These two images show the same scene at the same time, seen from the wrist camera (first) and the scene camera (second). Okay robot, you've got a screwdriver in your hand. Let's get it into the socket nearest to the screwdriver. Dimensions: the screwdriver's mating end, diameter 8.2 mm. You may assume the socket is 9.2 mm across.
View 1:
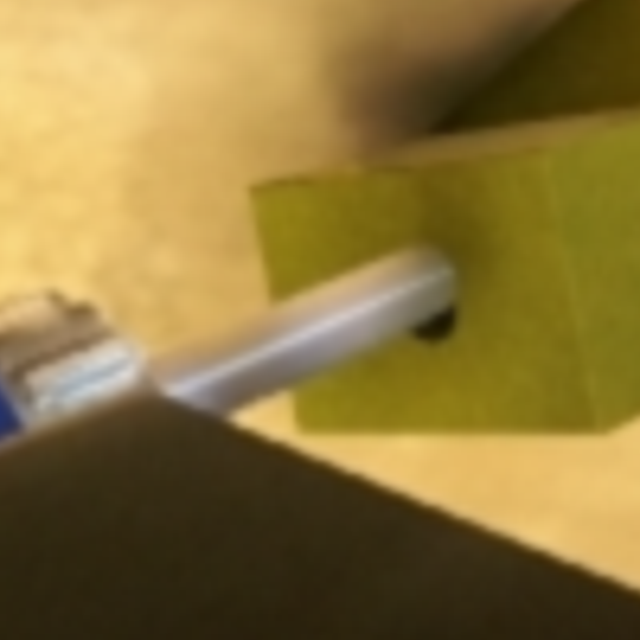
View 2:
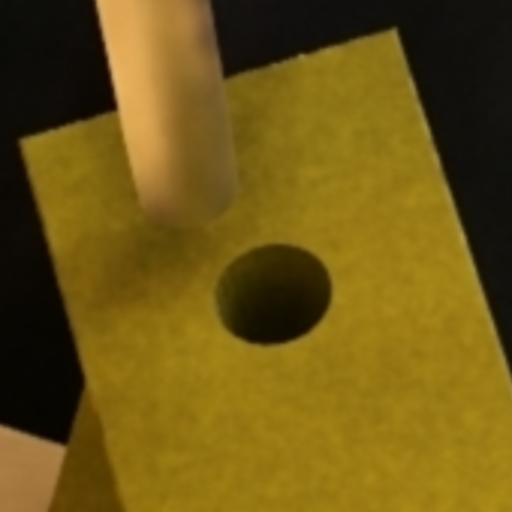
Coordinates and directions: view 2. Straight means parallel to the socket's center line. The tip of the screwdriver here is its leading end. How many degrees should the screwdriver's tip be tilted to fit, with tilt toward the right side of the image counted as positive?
3°

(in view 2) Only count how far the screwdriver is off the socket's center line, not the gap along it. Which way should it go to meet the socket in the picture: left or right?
Right

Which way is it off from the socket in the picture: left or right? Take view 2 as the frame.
Left

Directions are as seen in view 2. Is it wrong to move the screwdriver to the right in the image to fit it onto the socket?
No

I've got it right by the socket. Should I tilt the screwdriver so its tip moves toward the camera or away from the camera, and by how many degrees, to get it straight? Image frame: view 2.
Tip away from the camera, 2°

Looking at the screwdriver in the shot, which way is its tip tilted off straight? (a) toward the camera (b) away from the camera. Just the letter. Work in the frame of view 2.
a

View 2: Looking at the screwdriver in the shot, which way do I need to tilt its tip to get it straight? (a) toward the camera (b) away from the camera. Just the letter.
b

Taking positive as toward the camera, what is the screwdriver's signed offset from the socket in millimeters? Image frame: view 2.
-7.1 mm
